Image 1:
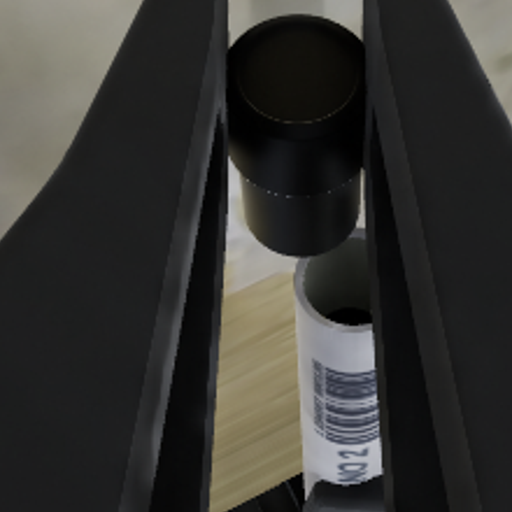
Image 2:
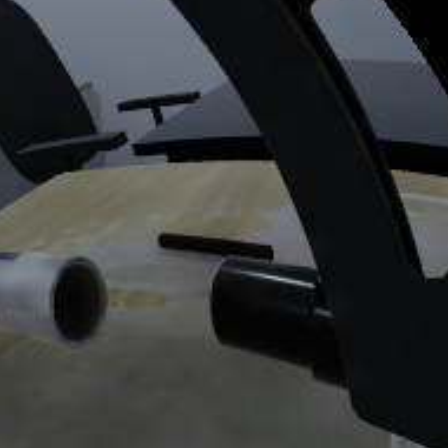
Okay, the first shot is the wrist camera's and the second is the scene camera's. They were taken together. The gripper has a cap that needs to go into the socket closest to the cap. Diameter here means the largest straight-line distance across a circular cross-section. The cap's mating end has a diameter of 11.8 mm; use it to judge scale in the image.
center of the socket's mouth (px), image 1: (353, 278)
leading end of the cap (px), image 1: (301, 208)
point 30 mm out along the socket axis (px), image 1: (358, 133)
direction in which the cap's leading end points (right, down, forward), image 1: [-0.02, 0.53, 0.84]
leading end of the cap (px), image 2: (227, 301)
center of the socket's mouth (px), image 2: (80, 303)
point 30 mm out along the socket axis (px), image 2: (261, 346)
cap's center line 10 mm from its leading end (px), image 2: (295, 315)
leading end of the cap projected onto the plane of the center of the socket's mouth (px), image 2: (103, 278)
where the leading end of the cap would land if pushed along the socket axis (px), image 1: (305, 307)
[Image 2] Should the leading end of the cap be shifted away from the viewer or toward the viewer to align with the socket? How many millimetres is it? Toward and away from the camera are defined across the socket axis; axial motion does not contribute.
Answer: toward, 5.2 mm
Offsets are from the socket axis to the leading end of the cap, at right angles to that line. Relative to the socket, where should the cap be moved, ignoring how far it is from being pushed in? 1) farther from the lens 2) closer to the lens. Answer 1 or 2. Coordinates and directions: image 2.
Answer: 2
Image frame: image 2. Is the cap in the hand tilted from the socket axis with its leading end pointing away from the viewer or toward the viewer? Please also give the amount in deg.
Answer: away, 0.5°
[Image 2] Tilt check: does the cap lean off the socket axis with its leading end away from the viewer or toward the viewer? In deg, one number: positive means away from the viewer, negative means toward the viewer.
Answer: +0.5
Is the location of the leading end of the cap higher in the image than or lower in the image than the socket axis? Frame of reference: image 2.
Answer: higher
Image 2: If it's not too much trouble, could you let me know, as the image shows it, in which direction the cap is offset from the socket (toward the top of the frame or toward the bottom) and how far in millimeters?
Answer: Toward the top of the frame, 4.3 mm
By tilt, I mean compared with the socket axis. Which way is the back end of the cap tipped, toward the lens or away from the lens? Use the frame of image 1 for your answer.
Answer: Toward the lens
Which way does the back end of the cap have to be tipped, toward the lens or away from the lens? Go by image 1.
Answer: Away from the lens
